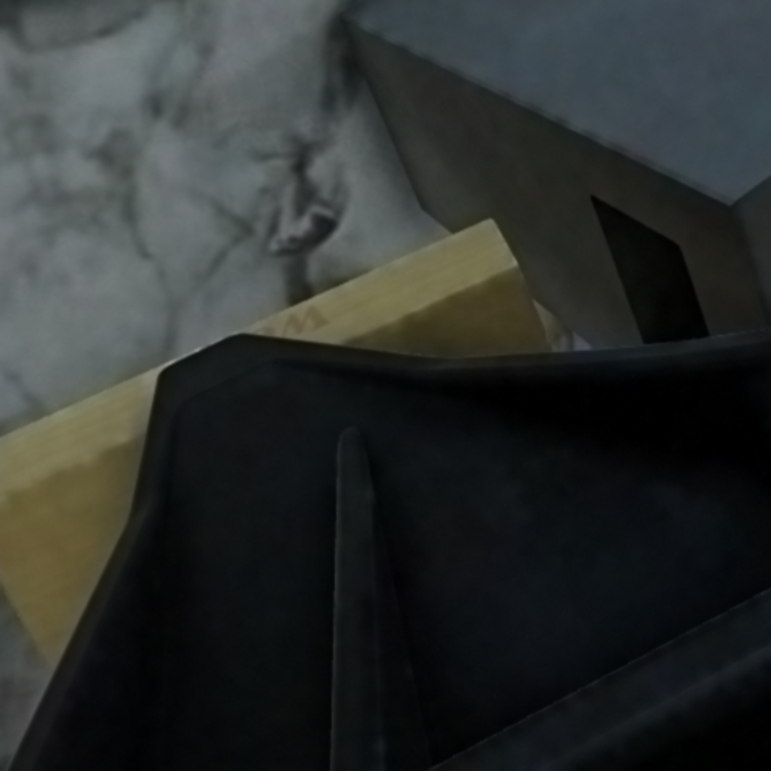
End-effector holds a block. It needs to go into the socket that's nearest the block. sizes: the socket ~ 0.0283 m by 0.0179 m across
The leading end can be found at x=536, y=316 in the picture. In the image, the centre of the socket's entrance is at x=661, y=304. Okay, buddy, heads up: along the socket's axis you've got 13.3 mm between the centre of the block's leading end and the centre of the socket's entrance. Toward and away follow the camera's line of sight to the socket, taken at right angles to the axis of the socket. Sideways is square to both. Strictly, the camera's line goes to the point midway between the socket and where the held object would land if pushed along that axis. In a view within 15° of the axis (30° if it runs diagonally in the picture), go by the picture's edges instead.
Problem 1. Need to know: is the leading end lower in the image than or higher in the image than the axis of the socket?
Higher

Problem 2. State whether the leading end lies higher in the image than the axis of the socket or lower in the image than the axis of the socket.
Higher

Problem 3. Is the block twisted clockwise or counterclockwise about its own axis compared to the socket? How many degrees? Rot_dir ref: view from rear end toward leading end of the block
6° counterclockwise

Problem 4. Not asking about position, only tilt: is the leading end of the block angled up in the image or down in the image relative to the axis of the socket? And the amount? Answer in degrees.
11° down

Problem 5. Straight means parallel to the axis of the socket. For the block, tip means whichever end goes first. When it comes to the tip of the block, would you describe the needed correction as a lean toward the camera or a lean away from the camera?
Away

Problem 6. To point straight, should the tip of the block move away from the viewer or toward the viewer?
away

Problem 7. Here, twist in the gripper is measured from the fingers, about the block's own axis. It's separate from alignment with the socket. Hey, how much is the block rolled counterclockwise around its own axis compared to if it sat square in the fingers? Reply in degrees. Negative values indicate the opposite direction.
+8

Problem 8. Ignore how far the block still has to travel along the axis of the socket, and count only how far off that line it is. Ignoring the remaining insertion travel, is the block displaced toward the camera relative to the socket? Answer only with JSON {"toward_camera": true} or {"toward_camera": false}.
{"toward_camera": false}

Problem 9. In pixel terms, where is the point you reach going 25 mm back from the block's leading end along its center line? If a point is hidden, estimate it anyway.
x=367, y=394

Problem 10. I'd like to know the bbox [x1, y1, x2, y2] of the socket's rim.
[588, 193, 739, 422]

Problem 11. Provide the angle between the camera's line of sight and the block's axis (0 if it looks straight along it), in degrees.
87

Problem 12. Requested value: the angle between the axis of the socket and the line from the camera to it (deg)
69

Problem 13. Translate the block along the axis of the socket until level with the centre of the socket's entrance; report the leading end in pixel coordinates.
x=611, y=263

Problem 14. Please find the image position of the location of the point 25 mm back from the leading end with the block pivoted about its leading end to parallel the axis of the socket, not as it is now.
x=382, y=427
